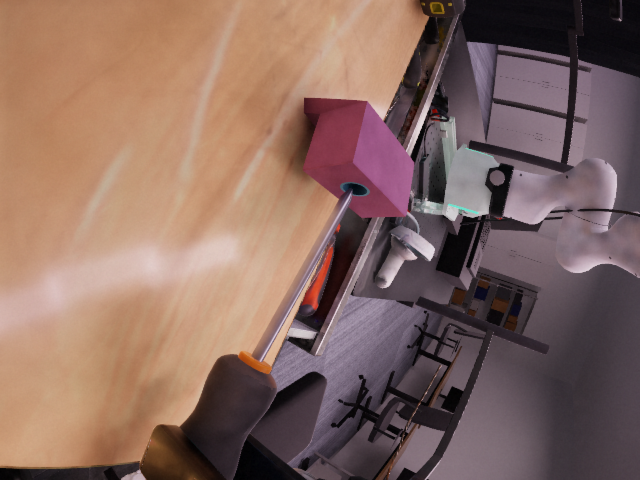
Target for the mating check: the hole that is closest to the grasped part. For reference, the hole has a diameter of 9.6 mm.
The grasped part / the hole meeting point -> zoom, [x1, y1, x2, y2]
[250, 140, 380, 270]
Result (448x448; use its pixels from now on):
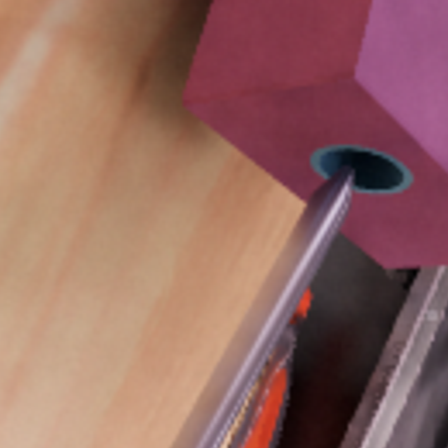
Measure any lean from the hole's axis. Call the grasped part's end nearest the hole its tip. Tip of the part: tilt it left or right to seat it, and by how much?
Left by 15°
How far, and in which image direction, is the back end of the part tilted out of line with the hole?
15° to the left
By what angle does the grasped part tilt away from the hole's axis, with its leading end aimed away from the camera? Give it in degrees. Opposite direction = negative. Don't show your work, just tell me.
1
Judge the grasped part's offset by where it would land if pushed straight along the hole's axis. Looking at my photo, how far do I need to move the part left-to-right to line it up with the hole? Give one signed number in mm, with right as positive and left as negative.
+1 mm
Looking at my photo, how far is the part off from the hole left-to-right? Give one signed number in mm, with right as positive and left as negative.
-1 mm
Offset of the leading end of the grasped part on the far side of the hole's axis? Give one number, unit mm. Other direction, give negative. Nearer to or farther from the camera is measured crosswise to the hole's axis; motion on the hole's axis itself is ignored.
-3
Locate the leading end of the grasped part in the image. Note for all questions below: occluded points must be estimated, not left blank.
x=349, y=169
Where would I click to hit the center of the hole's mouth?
x=361, y=170
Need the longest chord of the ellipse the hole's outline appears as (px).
87 px
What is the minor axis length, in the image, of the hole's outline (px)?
37 px
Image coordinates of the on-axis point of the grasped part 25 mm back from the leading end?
x=238, y=363
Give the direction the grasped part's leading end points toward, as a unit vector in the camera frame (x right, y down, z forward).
[0.48, -0.84, 0.27]
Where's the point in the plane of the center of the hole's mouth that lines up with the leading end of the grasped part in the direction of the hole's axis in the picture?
x=352, y=157
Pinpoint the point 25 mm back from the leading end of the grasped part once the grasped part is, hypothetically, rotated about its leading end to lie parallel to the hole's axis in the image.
x=296, y=387
